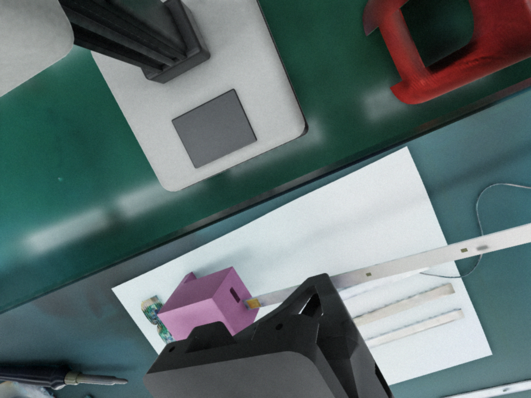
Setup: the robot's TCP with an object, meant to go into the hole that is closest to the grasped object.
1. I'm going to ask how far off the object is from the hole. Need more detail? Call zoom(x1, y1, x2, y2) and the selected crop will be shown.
zoom(190, 280, 290, 380)
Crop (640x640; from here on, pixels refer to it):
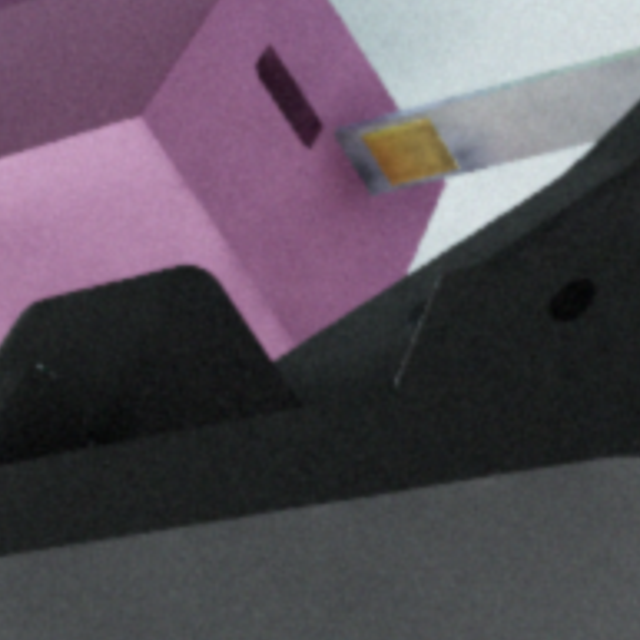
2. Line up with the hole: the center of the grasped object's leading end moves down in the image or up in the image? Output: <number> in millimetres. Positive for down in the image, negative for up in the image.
-9
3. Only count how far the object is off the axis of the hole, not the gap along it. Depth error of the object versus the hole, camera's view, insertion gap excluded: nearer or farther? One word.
farther
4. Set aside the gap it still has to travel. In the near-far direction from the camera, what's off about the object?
It's too far from the camera.
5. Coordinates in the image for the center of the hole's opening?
(288, 97)
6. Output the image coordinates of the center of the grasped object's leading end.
(355, 161)
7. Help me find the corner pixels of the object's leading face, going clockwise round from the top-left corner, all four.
(337, 127), (376, 188), (372, 196), (333, 134)
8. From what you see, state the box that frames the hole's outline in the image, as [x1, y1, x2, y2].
[253, 42, 323, 153]
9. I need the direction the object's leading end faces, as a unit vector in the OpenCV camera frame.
[-0.82, 0.37, 0.44]
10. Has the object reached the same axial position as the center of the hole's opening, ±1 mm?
yes
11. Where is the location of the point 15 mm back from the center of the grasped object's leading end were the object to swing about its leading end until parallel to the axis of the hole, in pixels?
(460, 133)
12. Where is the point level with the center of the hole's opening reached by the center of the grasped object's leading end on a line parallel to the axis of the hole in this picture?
(351, 162)
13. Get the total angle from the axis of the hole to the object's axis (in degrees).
1
